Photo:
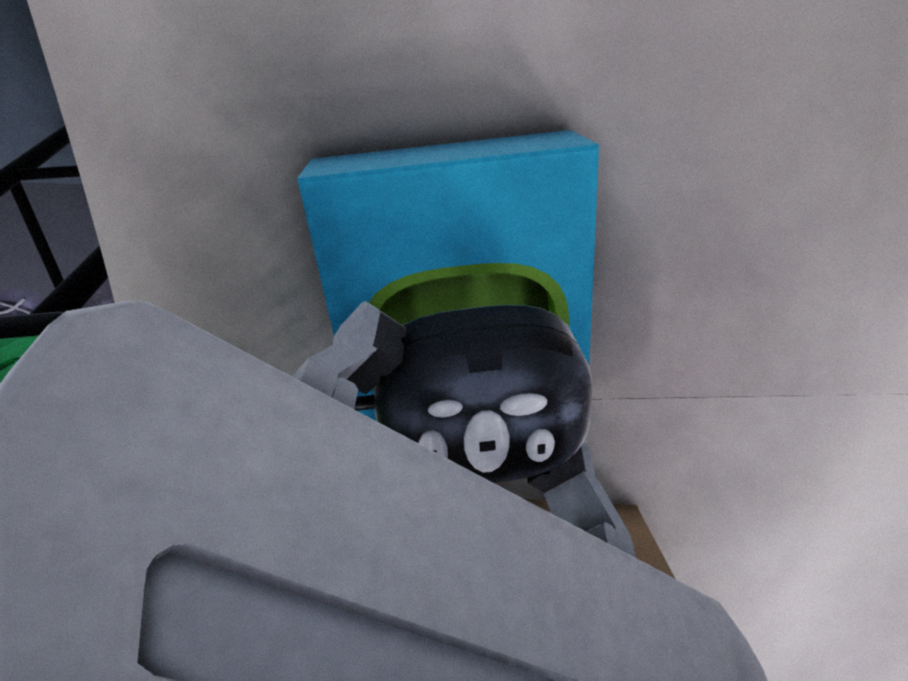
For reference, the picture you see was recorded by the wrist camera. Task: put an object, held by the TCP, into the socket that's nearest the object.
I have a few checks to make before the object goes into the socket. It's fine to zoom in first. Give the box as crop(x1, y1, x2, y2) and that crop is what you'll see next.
crop(310, 140, 700, 530)
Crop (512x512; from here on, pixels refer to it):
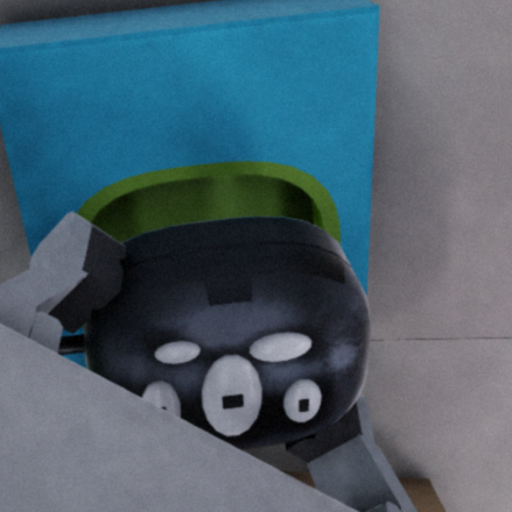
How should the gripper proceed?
Swing the object's tail end 4° toward the viewer, pivoting on its leading end. Shift the object 0.001 m to the left and 0.001 m away from the viewer. Then push it straight in.
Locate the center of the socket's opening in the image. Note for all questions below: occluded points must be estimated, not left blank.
(206, 271)
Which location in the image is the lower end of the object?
(218, 307)
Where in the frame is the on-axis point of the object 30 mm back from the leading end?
(236, 389)
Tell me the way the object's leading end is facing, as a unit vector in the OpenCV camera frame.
[-0.10, -0.55, 0.83]
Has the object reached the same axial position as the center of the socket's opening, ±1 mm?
no
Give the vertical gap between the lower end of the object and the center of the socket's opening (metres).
0.021 m
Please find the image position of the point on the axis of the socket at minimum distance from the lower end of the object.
(215, 311)
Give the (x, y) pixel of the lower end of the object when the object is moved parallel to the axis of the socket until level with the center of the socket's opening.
(209, 267)
